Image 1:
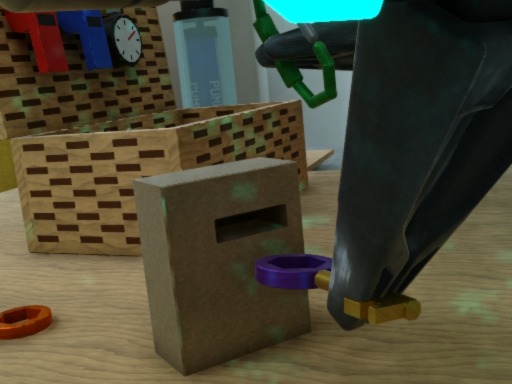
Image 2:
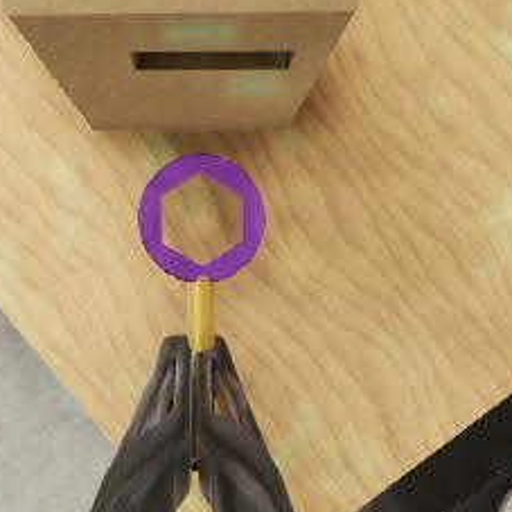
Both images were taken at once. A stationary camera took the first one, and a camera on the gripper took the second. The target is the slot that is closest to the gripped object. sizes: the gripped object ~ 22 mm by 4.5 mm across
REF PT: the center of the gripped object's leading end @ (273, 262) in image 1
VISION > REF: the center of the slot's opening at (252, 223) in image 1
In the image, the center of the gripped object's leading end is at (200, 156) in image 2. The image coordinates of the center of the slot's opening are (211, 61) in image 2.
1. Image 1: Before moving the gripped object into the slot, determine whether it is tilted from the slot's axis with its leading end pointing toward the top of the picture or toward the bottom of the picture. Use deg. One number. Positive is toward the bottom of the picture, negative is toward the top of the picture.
+1
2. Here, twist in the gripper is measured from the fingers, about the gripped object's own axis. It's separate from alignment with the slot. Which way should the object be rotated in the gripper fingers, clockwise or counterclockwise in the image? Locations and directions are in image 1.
Counterclockwise
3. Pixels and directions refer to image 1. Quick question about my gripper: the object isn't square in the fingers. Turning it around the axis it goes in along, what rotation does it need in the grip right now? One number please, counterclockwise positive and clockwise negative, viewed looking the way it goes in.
7°
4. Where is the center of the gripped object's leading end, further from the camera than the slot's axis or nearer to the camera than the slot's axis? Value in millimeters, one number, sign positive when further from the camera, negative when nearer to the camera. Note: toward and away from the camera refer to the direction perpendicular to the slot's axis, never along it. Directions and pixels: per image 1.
+3
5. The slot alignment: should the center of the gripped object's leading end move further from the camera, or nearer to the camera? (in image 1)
Nearer
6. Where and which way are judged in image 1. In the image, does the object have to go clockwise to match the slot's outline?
No.
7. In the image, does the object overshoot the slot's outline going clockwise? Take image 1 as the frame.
Yes.
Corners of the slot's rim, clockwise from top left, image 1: (214, 219), (285, 203), (287, 226), (216, 243)
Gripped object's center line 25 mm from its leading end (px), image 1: (329, 281)
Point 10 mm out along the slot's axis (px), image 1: (270, 228)
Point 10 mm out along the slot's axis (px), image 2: (211, 127)
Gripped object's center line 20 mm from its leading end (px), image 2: (200, 272)
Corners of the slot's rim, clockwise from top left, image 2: (129, 52), (295, 50), (287, 69), (135, 70)
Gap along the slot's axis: 13 mm
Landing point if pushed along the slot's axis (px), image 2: (201, 82)
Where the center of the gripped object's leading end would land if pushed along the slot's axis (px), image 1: (250, 254)
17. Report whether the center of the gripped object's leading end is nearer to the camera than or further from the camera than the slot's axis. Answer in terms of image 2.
Further
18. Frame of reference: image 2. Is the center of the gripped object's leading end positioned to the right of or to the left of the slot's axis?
Left
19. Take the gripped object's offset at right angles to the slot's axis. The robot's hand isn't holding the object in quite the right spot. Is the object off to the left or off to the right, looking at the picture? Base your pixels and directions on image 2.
It's off to the left.
